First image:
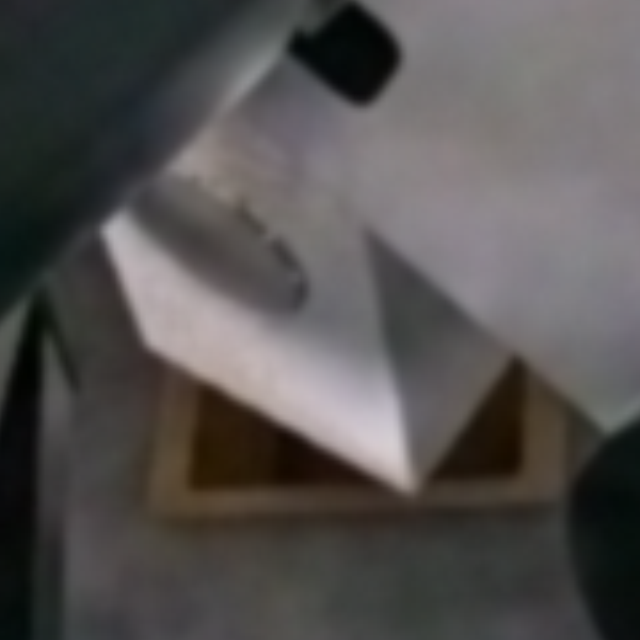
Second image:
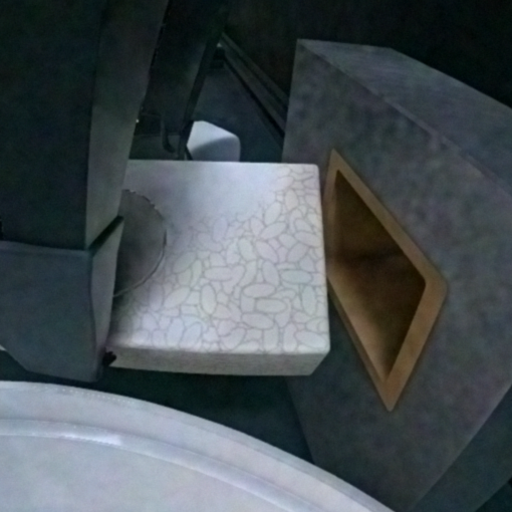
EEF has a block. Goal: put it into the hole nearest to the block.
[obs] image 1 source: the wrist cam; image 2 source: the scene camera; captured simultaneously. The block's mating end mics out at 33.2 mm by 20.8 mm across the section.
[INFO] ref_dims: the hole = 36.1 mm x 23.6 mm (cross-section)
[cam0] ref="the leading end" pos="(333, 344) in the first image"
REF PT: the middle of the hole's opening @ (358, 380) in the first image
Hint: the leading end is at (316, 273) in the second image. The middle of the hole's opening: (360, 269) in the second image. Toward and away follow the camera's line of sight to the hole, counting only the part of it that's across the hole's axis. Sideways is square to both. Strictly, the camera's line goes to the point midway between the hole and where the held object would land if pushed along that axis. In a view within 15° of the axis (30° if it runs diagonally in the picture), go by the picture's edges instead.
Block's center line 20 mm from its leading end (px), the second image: (202, 271)
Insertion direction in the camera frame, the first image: [0.32, 0.55, 0.77]
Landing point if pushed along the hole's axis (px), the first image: (360, 380)
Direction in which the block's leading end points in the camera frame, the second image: [1.00, 0.03, 0.06]
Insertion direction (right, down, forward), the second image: [0.96, -0.01, 0.28]
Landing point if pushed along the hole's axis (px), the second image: (360, 269)
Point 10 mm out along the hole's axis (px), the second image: (308, 274)
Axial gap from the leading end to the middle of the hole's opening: 9 mm
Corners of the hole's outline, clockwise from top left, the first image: (213, 292), (532, 266), (521, 476), (185, 490)
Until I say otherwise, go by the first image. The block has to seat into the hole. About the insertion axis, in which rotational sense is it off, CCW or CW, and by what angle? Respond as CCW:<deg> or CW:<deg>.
CW:28
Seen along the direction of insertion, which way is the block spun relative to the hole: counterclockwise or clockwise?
It's spun clockwise.
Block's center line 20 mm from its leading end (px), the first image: (307, 234)
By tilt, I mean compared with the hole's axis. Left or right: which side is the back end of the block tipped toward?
Right
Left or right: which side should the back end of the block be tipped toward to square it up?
Left
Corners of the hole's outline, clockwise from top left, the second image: (337, 167), (427, 282), (384, 386), (319, 261)
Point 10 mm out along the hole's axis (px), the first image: (327, 337)
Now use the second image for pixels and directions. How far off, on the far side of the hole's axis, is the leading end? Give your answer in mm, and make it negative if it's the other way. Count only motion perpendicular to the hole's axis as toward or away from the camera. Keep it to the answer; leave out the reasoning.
0
